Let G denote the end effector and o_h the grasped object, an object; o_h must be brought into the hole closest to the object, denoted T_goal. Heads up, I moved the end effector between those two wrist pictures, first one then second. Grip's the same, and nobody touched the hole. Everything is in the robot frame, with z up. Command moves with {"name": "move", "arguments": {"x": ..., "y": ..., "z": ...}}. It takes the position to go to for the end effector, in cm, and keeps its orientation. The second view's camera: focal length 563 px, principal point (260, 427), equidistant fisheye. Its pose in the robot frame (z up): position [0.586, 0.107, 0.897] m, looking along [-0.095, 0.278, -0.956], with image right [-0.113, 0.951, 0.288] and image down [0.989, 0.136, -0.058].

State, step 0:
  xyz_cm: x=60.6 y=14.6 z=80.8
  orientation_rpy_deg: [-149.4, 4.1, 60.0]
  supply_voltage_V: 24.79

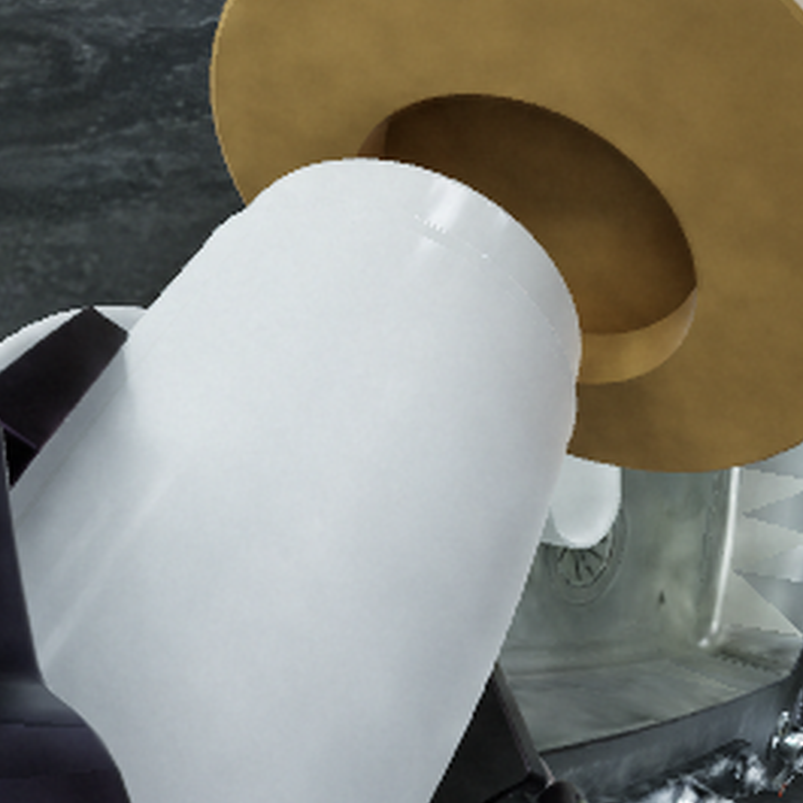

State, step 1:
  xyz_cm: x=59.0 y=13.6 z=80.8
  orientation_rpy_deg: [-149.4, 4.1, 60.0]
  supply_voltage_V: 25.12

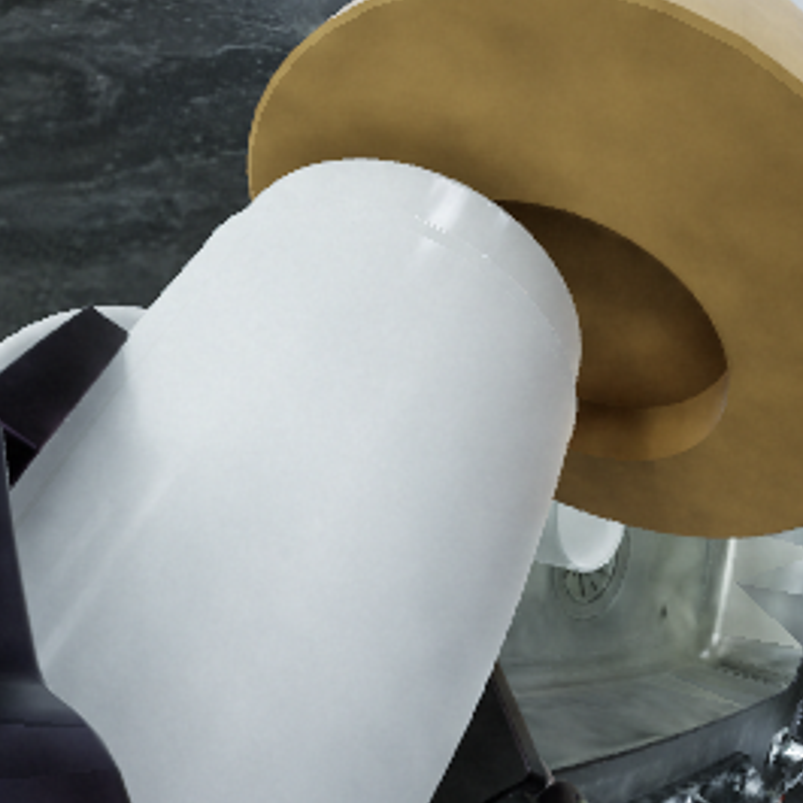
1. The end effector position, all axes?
x=59.0 y=13.6 z=80.8
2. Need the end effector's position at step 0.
x=60.6 y=14.6 z=80.8
